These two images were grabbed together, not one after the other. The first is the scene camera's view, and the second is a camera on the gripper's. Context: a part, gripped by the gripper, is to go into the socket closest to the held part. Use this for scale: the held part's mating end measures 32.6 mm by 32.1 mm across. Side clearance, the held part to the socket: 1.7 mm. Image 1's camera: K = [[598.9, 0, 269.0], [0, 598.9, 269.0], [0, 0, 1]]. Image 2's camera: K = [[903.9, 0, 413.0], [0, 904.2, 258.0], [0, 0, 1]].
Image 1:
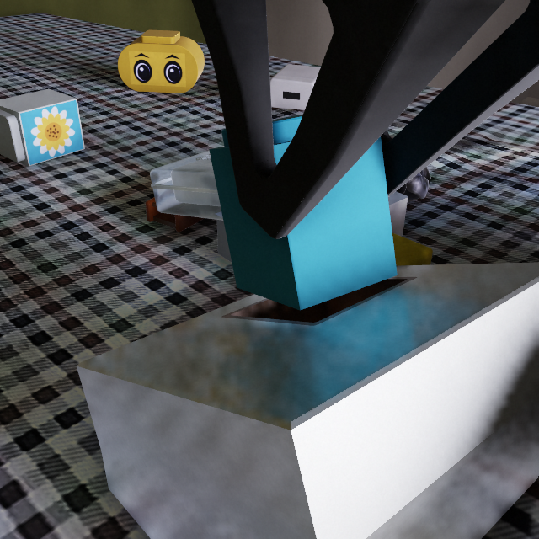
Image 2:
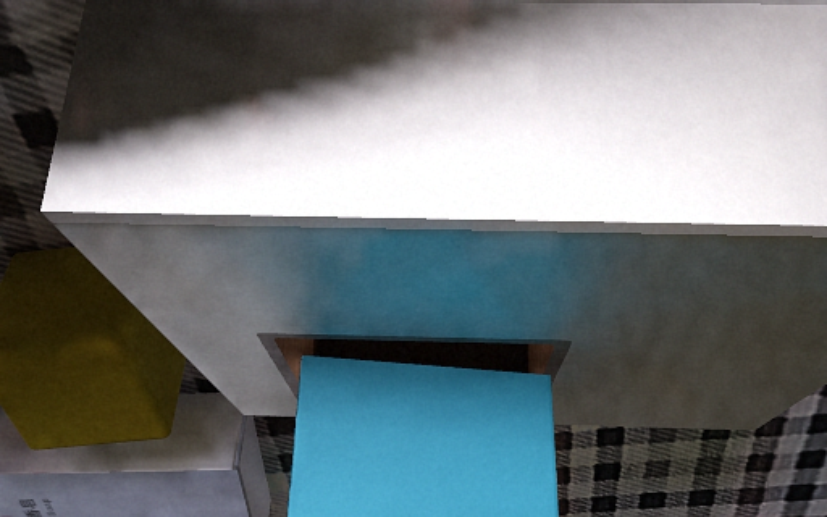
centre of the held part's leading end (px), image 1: (314, 282)
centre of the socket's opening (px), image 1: (317, 297)
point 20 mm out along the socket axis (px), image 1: (301, 225)
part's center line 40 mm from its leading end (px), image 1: (293, 132)
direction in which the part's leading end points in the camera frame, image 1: [0.15, 0.95, 0.26]
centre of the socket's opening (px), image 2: (416, 376)
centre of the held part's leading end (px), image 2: (412, 405)
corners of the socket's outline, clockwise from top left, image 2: (268, 337), (554, 344), (531, 408), (310, 401)
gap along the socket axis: 4 mm
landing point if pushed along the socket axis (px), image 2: (414, 376)
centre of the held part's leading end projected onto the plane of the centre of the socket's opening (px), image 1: (317, 297)
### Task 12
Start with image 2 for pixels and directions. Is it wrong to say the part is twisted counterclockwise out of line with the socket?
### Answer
Yes
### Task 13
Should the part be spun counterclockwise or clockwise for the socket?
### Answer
Counterclockwise
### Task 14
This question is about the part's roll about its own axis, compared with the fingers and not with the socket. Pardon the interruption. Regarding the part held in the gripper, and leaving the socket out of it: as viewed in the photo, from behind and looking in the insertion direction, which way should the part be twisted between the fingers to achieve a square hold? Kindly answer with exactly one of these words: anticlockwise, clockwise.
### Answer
anticlockwise
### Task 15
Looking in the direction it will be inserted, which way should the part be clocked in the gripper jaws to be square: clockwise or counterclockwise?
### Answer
Counterclockwise
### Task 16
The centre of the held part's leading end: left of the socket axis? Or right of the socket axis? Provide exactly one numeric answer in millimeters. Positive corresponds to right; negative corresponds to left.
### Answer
0
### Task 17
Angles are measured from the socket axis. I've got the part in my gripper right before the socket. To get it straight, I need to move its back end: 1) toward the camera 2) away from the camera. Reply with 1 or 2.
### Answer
2
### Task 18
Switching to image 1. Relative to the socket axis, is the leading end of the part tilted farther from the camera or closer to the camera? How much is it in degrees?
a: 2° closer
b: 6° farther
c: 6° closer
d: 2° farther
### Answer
b
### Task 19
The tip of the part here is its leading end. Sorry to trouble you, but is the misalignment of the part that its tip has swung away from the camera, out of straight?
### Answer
Yes
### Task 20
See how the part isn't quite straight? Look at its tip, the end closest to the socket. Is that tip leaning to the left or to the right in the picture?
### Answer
Left
